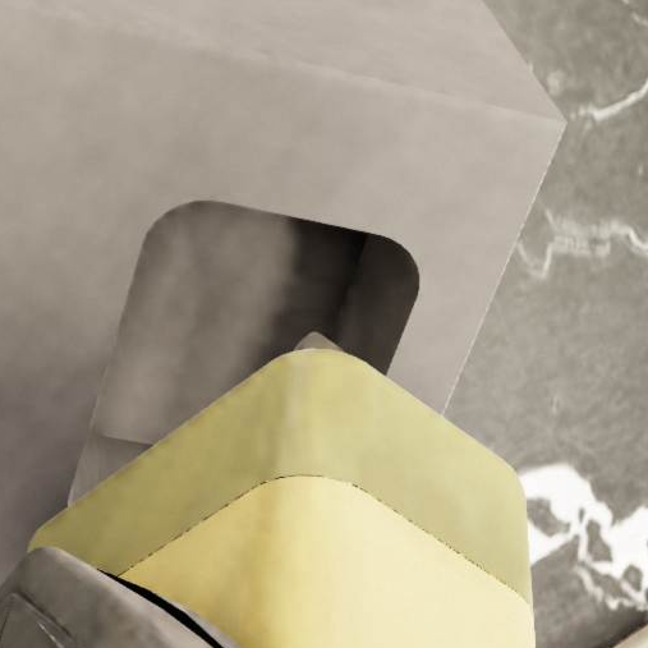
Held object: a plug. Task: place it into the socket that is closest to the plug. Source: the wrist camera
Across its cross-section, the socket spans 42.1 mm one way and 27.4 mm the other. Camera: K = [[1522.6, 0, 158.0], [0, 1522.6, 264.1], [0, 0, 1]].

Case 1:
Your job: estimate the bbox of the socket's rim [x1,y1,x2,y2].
[56, 188, 437, 579]
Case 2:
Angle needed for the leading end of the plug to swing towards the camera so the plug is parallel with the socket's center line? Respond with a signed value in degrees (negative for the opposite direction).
-11
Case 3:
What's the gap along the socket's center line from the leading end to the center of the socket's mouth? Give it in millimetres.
6.2 mm
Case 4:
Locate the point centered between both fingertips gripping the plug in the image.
[300, 625]
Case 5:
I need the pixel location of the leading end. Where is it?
[278, 376]
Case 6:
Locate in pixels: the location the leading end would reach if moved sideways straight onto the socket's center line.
[244, 436]
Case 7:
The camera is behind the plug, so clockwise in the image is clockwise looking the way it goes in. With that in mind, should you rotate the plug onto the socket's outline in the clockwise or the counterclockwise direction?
Rotate it in the counterclockwise direction.
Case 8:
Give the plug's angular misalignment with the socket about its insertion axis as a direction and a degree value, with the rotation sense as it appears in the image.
clockwise 25 deg
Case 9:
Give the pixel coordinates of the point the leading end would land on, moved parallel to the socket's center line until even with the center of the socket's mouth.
[270, 340]
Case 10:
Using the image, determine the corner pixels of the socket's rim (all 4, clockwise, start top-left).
[158, 188], [437, 247], [304, 579], [56, 538]
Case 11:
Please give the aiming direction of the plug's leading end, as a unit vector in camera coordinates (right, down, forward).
[0.13, -0.67, 0.73]
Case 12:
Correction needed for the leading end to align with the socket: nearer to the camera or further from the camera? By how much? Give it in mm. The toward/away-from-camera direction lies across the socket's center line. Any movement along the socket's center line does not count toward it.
further, 6.1 mm
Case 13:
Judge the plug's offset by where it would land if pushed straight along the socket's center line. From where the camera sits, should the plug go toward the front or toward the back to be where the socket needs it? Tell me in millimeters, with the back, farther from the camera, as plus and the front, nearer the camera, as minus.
+6.1 mm
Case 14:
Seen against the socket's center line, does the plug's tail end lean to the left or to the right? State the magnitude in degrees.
left, 13°
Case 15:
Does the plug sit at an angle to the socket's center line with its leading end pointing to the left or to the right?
right
